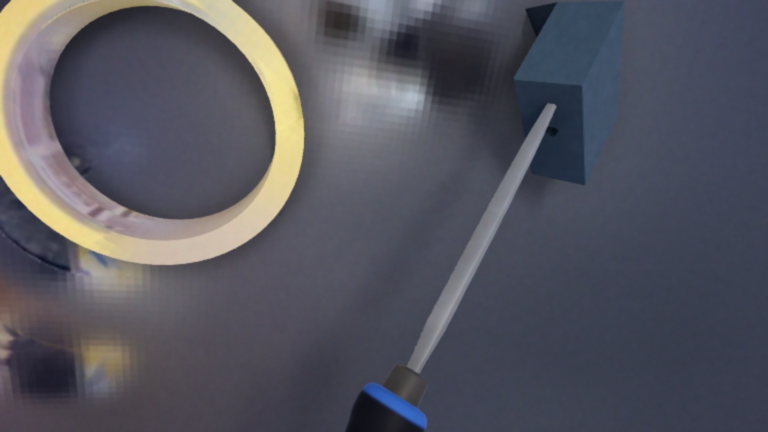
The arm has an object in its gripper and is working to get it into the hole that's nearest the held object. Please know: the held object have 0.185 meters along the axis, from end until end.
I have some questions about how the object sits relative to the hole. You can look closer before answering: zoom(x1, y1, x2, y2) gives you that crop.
zoom(470, 0, 650, 180)
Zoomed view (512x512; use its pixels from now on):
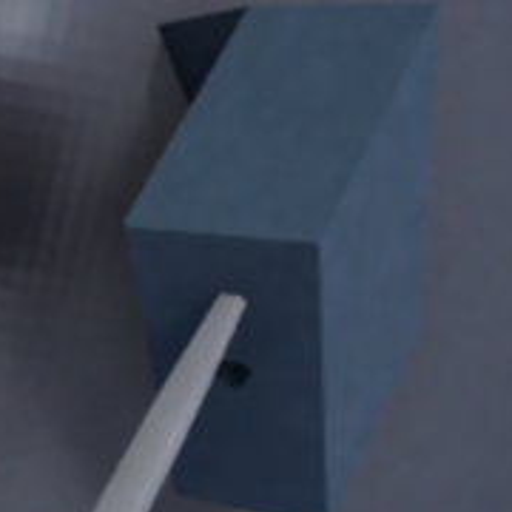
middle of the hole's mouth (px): (230, 374)
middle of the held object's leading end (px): (230, 302)
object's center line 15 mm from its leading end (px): (178, 401)
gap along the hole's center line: 5 mm
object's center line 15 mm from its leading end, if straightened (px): (178, 401)
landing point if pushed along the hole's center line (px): (246, 271)

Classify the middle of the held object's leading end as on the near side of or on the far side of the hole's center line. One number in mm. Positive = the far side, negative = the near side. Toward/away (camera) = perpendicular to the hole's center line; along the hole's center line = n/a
-18
